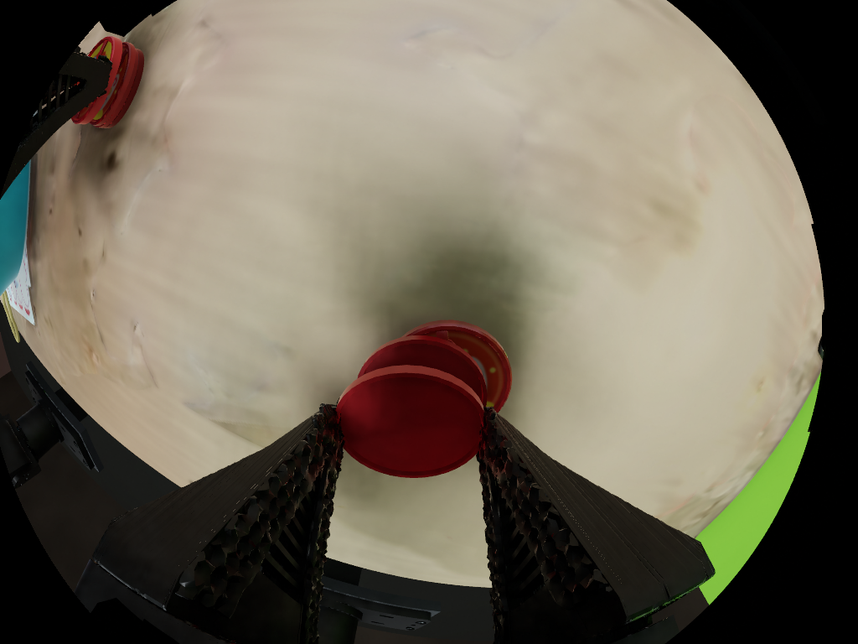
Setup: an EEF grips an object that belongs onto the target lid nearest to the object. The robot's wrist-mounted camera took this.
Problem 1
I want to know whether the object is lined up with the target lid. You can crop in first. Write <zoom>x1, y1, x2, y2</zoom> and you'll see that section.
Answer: <zoom>250, 230, 540, 520</zoom>
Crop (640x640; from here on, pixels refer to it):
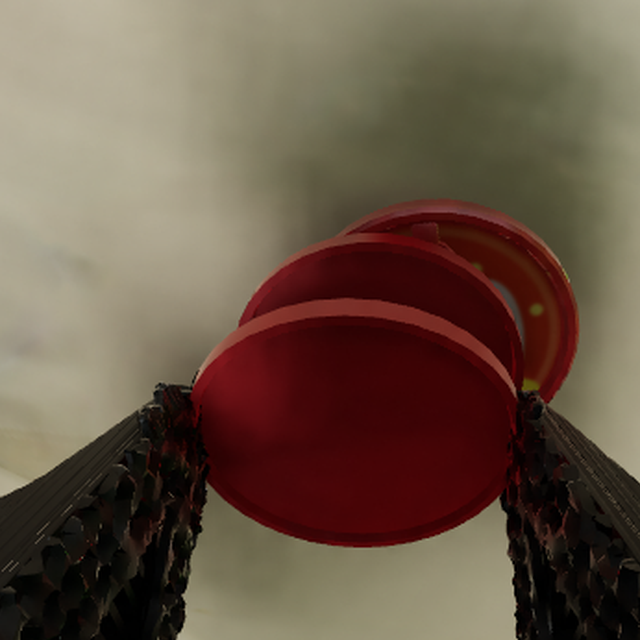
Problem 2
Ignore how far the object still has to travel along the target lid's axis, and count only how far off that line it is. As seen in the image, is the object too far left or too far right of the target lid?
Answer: Too far left
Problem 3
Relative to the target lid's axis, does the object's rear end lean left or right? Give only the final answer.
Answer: Right
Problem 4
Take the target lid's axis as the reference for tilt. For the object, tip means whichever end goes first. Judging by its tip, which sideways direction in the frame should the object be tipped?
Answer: Right
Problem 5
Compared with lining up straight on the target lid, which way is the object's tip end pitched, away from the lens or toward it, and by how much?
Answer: Toward the lens, 6°
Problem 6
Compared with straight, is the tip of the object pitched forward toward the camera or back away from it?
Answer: The tip is pitched forward toward the camera.
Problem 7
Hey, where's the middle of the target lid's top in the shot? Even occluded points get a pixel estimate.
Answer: (376, 376)
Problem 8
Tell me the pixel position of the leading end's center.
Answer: (354, 431)
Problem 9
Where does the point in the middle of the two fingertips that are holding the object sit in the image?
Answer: (354, 426)
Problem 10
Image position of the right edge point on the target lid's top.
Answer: (521, 394)
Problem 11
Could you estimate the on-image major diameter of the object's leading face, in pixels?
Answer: 329
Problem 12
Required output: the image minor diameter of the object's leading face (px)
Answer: 230
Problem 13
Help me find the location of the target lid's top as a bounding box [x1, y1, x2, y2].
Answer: [232, 242, 523, 482]
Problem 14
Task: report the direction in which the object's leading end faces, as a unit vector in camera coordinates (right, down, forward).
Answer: [-0.01, -0.45, 0.90]
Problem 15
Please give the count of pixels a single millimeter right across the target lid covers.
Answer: 5.9
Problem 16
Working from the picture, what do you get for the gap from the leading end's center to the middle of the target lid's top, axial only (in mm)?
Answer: 15.3
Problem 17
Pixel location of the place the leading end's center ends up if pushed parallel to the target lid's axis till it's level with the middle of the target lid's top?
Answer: (363, 374)
